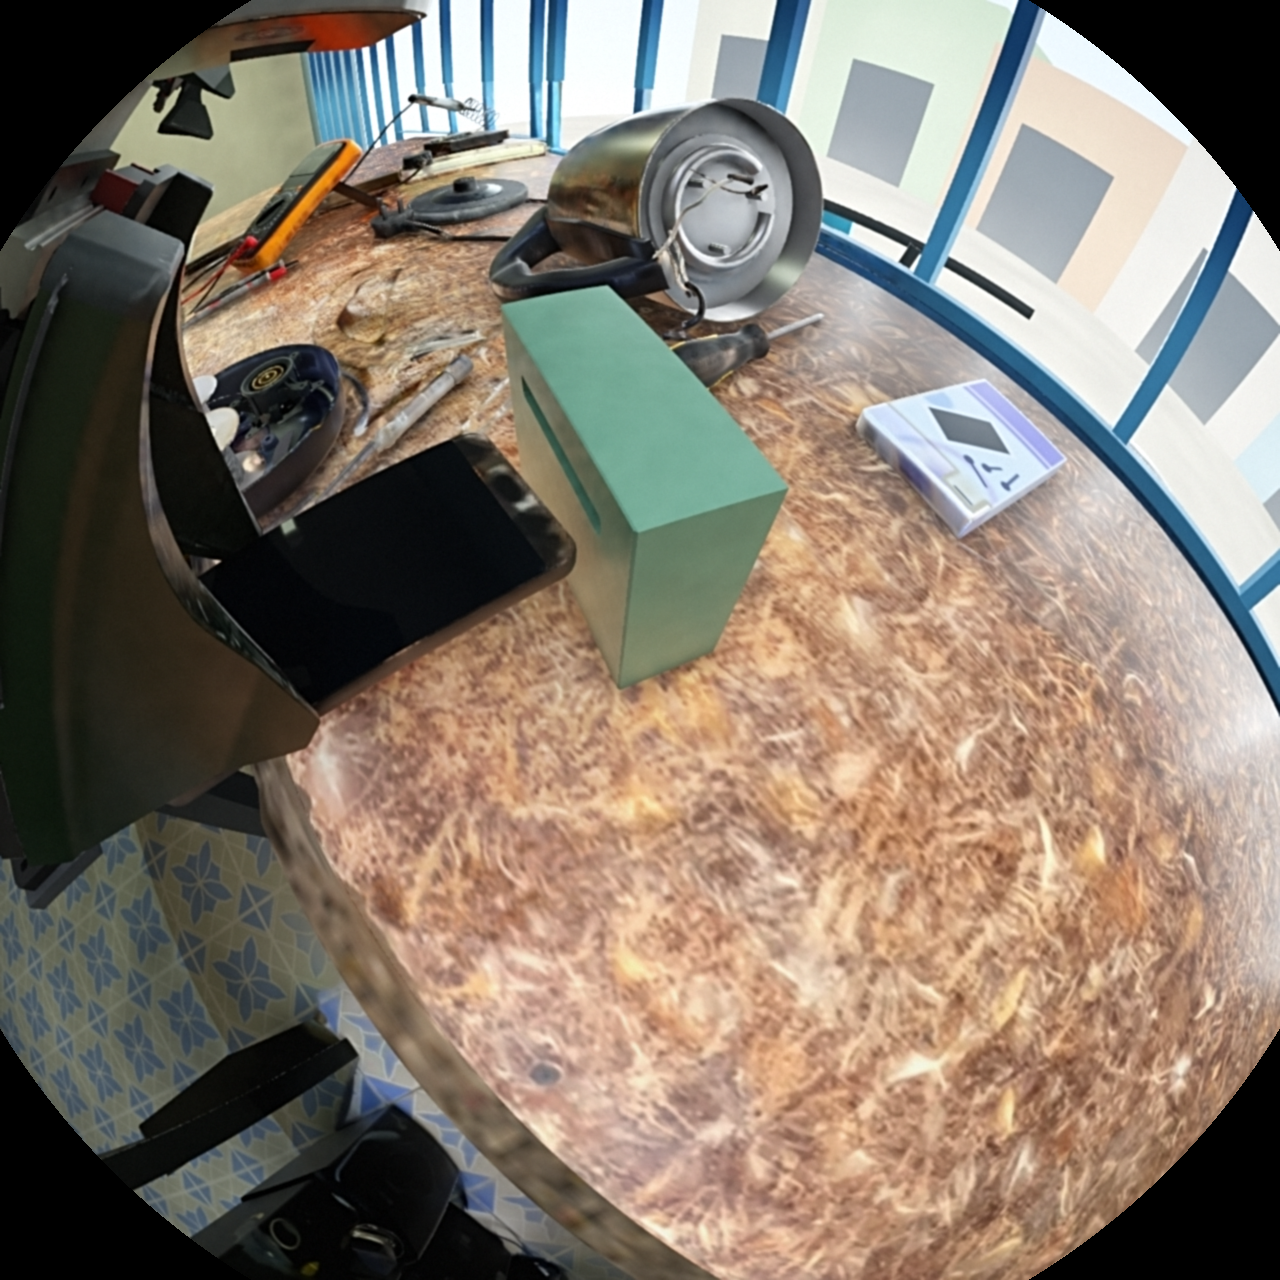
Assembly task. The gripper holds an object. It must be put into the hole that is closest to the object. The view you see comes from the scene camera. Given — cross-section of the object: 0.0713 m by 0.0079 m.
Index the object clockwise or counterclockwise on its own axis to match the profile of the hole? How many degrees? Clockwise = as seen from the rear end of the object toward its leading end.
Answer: 1° clockwise

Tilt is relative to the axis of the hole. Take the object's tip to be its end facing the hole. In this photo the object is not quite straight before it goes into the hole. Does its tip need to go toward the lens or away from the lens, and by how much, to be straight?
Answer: Toward the lens, 10°

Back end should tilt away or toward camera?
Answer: away

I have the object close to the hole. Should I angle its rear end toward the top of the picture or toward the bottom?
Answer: Top

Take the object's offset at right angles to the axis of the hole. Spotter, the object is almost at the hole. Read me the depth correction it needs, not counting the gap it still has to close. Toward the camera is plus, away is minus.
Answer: +11 mm
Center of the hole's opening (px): x=555, y=445
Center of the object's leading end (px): x=527, y=488
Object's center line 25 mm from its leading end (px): x=457, y=521
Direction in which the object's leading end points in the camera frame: [0.80, -0.49, 0.36]
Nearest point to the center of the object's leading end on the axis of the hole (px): x=522, y=454
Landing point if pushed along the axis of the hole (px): x=557, y=479
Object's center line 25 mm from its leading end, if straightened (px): x=453, y=512
